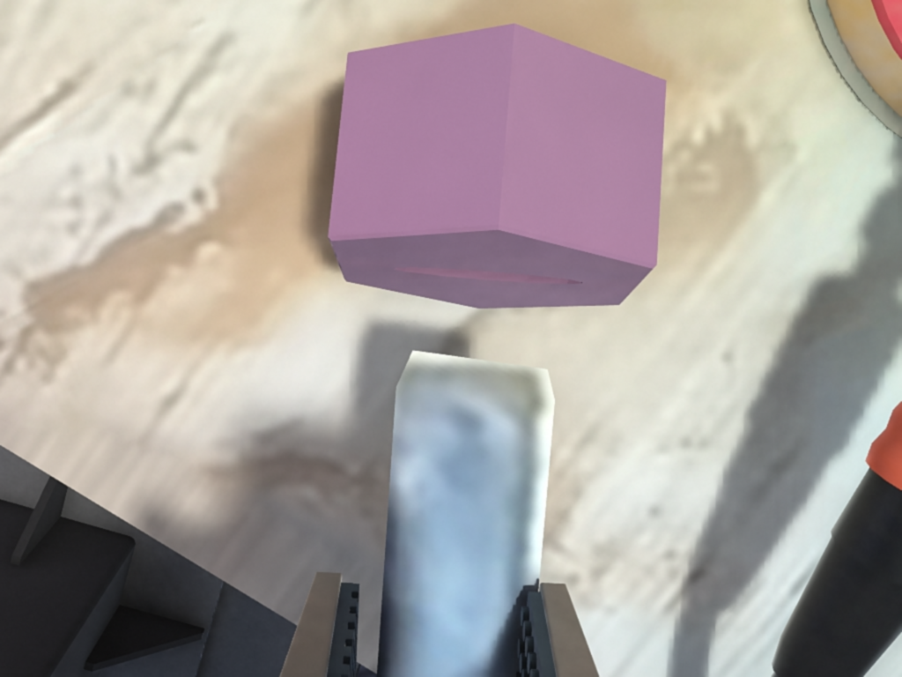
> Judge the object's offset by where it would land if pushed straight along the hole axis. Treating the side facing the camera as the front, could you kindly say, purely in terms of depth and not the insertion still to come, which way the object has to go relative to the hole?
Toward the front

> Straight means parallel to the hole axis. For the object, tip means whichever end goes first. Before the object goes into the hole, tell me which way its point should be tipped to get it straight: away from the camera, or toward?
Away

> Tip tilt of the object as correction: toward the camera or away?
As correction, the tip should be tilted 5° away from the camera.

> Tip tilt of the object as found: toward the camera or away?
As found, the tip is tilted 5° toward the camera.
